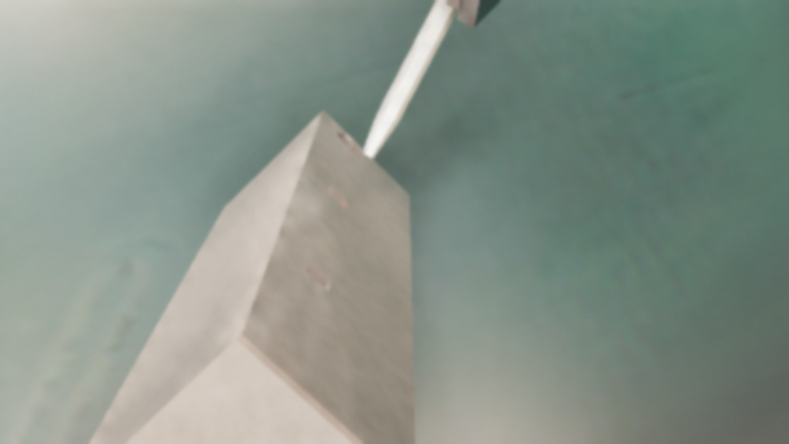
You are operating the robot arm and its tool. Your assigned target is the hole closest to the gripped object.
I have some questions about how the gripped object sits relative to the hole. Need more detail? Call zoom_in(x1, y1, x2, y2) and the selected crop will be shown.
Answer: zoom_in(270, 0, 520, 250)
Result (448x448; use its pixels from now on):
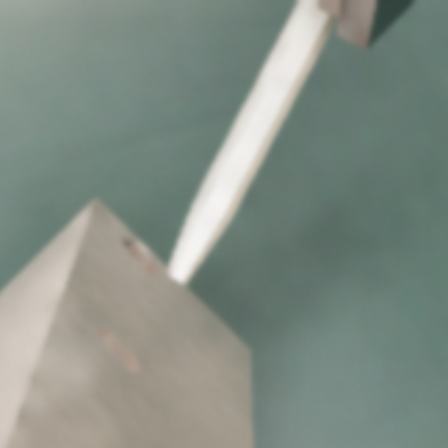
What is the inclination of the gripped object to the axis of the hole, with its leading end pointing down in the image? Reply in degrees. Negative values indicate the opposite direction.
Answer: 18
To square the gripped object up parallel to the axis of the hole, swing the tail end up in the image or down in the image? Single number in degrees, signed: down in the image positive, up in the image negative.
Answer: 18
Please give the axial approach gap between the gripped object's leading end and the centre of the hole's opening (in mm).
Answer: 9.7
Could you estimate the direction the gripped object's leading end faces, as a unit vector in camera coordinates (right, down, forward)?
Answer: [-0.47, 0.87, 0.16]
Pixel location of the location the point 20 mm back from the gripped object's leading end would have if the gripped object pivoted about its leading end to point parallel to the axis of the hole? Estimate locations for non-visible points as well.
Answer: x=314, y=146
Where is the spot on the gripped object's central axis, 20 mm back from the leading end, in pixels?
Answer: x=265, y=108
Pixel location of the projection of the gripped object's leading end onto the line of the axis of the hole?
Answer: x=185, y=289
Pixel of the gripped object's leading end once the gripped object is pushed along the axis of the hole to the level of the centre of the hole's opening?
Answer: x=111, y=340
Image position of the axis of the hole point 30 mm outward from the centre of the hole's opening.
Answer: x=325, y=155
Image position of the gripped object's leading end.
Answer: x=176, y=278
